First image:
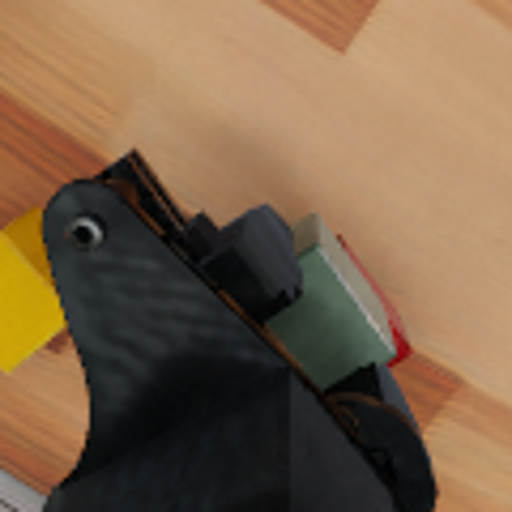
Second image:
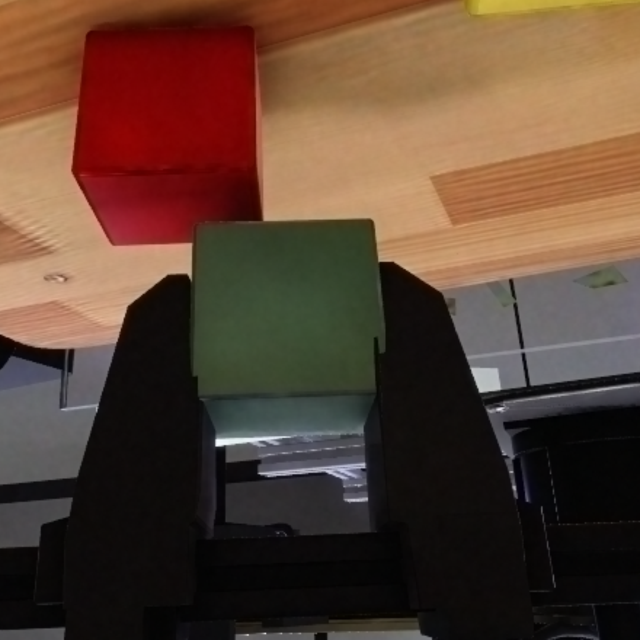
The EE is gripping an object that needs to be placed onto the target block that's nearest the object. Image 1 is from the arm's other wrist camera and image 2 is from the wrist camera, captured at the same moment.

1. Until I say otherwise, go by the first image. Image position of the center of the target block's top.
(333, 343)

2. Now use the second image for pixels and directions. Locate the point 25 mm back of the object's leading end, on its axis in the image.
(288, 397)

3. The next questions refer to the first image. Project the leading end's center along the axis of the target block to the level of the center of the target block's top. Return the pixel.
(298, 281)

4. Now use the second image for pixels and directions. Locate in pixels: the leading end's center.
(283, 256)

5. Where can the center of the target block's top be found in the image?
(176, 212)

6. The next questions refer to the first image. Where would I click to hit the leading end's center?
(298, 292)

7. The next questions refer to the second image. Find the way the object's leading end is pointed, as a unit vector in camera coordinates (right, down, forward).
[-0.04, -0.89, 0.45]

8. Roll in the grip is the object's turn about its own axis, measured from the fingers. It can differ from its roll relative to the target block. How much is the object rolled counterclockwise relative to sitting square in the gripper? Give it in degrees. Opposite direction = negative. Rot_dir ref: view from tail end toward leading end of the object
-1

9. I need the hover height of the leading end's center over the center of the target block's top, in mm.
8 mm

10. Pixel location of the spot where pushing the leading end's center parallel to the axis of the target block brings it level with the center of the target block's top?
(282, 215)

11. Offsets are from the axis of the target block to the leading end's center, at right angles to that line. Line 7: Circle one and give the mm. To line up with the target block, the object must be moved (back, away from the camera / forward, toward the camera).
Forward, toward the camera, 1 mm

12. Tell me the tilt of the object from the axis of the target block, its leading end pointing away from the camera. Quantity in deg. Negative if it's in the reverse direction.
1

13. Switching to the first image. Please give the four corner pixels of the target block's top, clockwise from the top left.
(249, 330), (347, 264), (415, 354), (319, 416)

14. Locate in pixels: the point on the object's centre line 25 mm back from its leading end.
(298, 333)

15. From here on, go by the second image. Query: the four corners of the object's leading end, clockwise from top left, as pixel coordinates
(191, 221), (375, 216), (357, 285), (206, 289)

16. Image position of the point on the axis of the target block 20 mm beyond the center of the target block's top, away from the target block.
(171, 319)

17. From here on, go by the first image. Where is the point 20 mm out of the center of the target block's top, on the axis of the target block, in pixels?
(337, 378)

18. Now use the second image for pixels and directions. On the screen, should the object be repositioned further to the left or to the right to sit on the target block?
It should be repositioned further to the left.

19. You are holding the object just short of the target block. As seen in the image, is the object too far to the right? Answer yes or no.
Yes
